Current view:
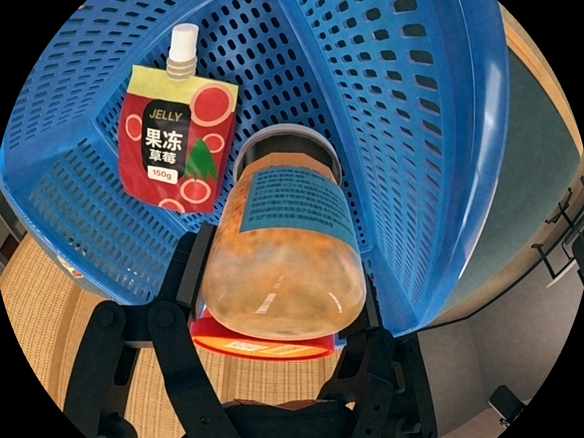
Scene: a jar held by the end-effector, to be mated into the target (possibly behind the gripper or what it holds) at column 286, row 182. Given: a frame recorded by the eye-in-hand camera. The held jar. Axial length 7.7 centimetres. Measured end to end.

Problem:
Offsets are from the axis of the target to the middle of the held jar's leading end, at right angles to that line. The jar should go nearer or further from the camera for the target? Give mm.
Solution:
Nearer, 4 mm.
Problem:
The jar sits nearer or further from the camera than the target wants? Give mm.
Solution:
Further, 4 mm.
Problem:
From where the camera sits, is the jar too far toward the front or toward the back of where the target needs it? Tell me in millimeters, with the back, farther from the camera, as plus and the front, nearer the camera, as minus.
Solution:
+4 mm
